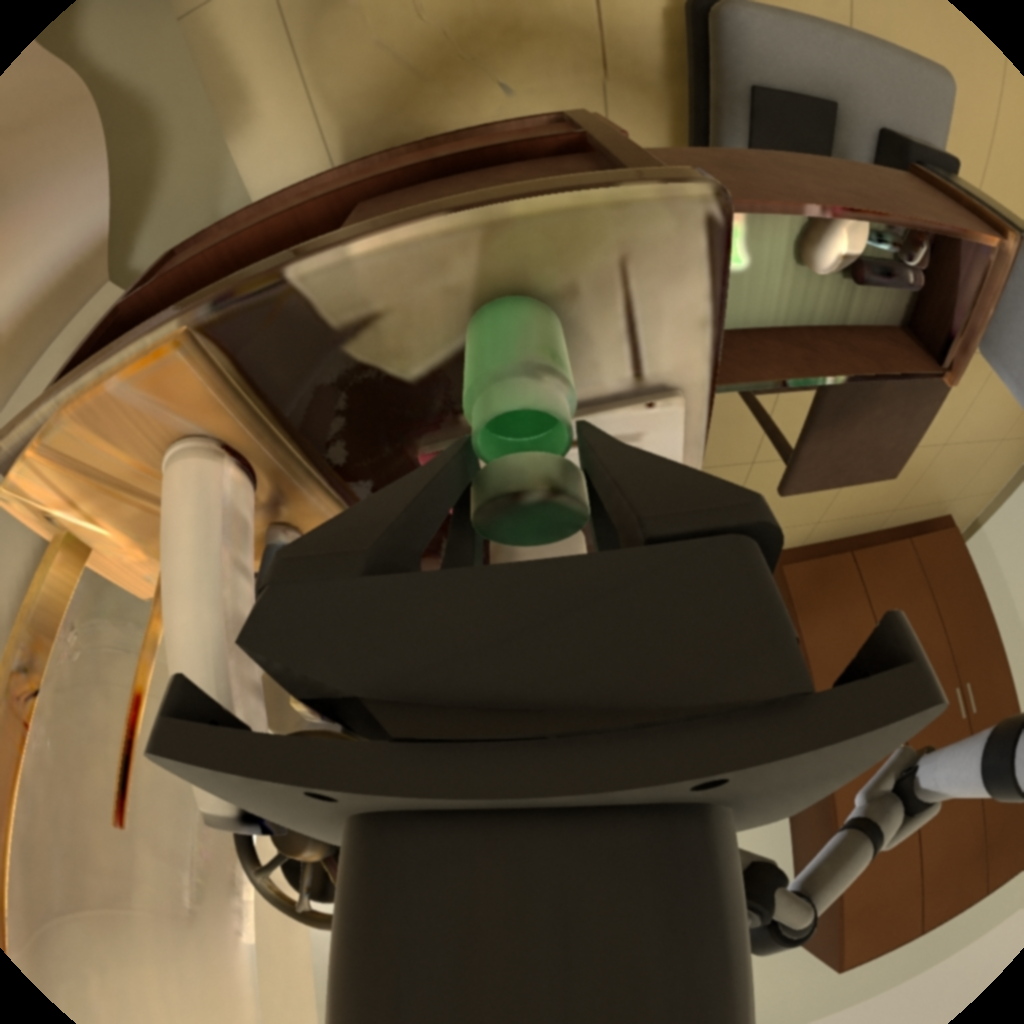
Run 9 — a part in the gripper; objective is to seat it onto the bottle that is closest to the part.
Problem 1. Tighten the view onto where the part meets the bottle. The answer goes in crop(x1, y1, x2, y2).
crop(410, 350, 640, 580)
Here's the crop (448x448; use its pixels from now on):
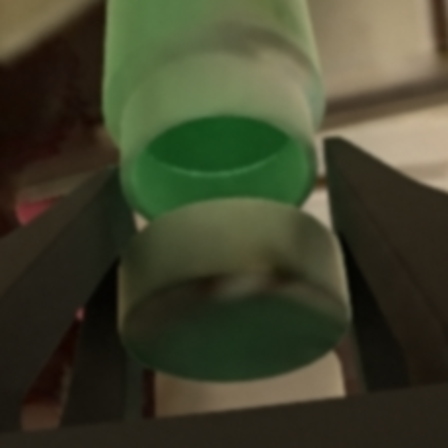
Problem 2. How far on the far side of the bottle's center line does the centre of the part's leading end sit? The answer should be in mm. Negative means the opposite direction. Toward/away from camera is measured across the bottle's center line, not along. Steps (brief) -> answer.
Leading end at (230, 262), bottle at (220, 181)
Gap along the axis ≈ 3.4 mm
Pushed straight on, it lands at (229, 242)
Its miss has a component of 62.0 px further from the camera
Scale that way ≈ 4.96 px/mm
Offset = 62.0 / 4.96 = 12.5 mm
So: 12.5
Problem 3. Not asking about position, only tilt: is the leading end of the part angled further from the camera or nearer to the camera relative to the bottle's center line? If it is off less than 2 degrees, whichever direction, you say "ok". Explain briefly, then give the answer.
Leading end at (230, 262)
10 mm back along its center line: (235, 328)
If it were straight, that would be at (235, 325)
The difference has a component of 3.0 px further from the camera
At about 4.28 px/mm, that's 3.0 / 4.28 = 0.7 mm
Its tail end leans asin(0.7 / 10) = 4° that way, so its leading end points nearer to the camera
So: nearer
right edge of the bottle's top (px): (320, 174)
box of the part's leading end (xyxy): [120, 195, 339, 317]
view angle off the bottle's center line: 48 degrees
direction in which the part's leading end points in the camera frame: [-0.04, -0.87, 0.50]
